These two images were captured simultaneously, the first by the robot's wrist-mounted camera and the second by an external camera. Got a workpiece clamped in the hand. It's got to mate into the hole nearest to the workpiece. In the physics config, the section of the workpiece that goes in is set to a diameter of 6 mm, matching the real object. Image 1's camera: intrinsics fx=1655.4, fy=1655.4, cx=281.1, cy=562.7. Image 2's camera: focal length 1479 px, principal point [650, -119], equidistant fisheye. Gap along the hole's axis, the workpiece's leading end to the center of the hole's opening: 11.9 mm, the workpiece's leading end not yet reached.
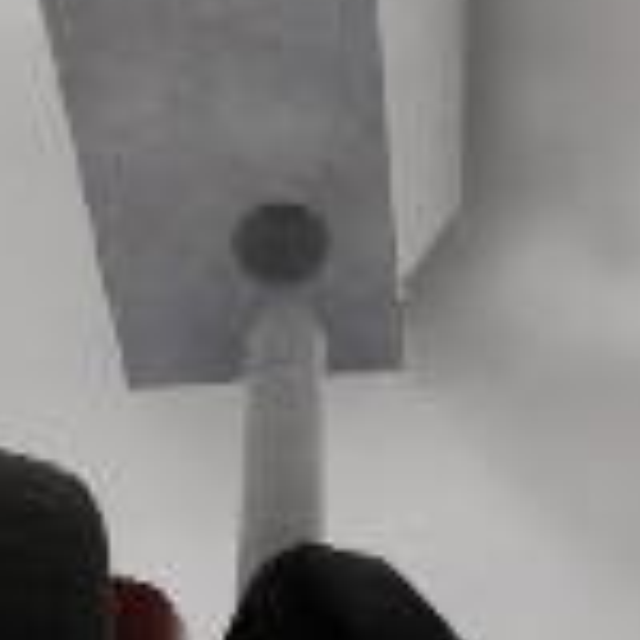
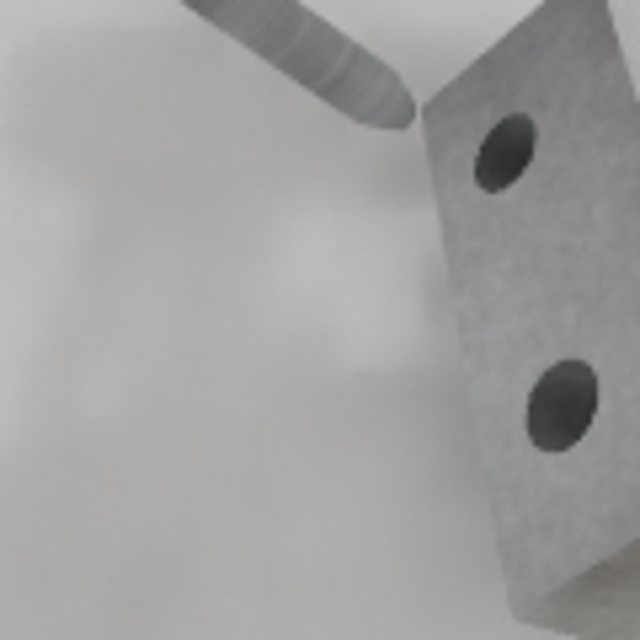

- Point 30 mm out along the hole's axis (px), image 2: [259, 2]
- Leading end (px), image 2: [408, 118]
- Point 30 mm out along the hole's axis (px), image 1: [271, 481]
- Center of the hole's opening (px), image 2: [505, 153]
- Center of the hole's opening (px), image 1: [281, 244]
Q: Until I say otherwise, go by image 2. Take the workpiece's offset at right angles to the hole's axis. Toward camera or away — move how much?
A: 1.0 mm away from the camera.
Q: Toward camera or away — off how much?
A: 1.0 mm toward the camera.
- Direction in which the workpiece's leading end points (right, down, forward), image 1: [0.02, -0.77, 0.64]
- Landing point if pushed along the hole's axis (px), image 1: [290, 224]
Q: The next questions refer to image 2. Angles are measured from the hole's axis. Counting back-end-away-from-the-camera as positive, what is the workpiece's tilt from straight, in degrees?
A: 4 degrees
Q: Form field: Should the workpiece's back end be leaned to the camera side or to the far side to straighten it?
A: The back end should be leaned 4° to the camera side.
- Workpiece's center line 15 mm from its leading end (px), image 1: [283, 446]
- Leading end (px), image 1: [287, 309]
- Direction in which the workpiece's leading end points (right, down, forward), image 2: [0.66, 0.57, 0.49]
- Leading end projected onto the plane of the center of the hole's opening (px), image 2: [500, 172]
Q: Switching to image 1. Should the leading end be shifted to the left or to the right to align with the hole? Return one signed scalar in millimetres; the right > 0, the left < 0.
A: -0.7
